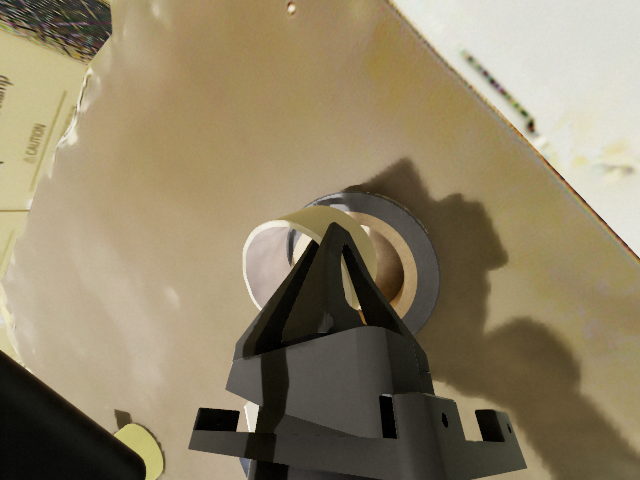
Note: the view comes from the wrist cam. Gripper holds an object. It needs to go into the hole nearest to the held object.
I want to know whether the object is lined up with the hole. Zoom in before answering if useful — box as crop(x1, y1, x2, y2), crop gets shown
crop(220, 160, 490, 430)
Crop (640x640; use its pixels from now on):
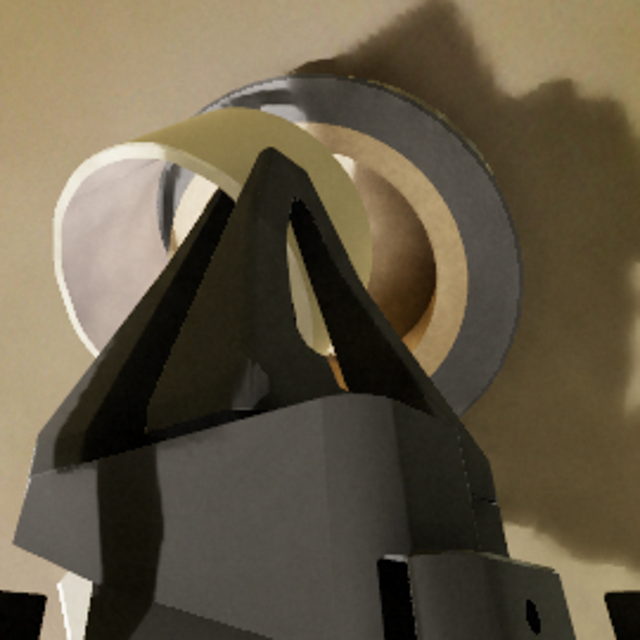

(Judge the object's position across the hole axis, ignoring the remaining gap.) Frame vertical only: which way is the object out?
Toward the top

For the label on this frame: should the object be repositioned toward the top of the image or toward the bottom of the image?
Bottom

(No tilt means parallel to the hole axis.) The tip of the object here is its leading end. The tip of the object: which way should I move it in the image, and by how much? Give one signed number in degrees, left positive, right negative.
10.1°

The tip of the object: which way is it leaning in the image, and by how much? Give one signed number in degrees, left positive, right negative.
-10.1°

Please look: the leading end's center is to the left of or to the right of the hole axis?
Left

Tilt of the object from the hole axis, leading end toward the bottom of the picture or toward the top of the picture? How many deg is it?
Up, 9.4°

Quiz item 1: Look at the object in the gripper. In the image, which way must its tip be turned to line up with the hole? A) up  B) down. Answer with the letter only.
B
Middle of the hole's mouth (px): (305, 274)
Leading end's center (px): (249, 232)
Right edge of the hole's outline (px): (437, 288)
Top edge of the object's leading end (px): (239, 107)
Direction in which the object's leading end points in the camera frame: [0.50, -0.30, 0.81]
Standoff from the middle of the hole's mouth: 14.2 mm
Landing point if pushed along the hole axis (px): (262, 223)
